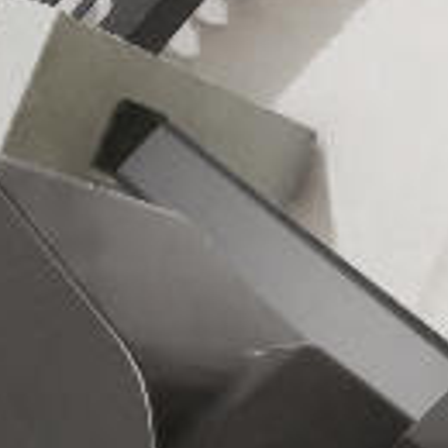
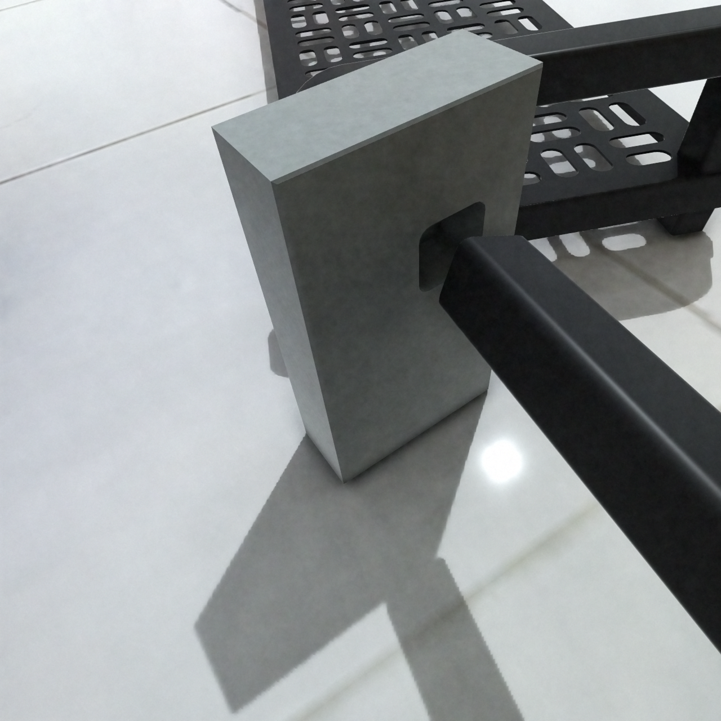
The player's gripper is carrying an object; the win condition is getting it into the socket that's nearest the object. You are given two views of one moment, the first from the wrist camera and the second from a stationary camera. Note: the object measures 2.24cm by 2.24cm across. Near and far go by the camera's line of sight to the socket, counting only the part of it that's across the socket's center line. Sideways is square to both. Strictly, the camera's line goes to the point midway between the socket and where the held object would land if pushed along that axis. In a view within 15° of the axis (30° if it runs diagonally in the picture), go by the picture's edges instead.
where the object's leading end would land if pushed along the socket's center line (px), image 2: [446, 244]
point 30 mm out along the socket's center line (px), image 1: [205, 178]
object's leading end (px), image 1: [157, 166]
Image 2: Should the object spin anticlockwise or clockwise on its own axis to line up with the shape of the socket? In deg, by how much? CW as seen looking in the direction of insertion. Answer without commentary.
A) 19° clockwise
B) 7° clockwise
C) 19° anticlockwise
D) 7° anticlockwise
C
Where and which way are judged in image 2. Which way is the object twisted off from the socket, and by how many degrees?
Clockwise, 19°
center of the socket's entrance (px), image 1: [131, 145]
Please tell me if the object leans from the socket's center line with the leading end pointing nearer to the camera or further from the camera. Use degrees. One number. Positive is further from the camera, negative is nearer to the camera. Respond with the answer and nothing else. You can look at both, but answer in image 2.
10
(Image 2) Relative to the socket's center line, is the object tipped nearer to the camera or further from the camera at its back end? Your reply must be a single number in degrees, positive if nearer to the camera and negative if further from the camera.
10
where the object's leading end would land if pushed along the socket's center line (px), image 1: [122, 150]
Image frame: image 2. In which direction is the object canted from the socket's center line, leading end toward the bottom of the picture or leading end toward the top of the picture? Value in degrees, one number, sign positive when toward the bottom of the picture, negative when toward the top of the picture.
-7
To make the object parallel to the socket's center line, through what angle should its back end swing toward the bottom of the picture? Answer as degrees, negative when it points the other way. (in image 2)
-7
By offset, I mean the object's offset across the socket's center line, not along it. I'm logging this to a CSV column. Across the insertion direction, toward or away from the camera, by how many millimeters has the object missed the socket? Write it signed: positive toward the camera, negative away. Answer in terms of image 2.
3
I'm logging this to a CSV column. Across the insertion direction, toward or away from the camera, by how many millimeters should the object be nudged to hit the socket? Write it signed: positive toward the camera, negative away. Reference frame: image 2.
-3
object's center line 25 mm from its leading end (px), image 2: [534, 328]
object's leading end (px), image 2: [480, 271]
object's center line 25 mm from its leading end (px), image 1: [211, 213]
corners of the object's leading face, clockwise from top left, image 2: [459, 235], [528, 233], [498, 301], [434, 307]
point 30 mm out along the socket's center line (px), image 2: [526, 305]
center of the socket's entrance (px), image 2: [451, 248]
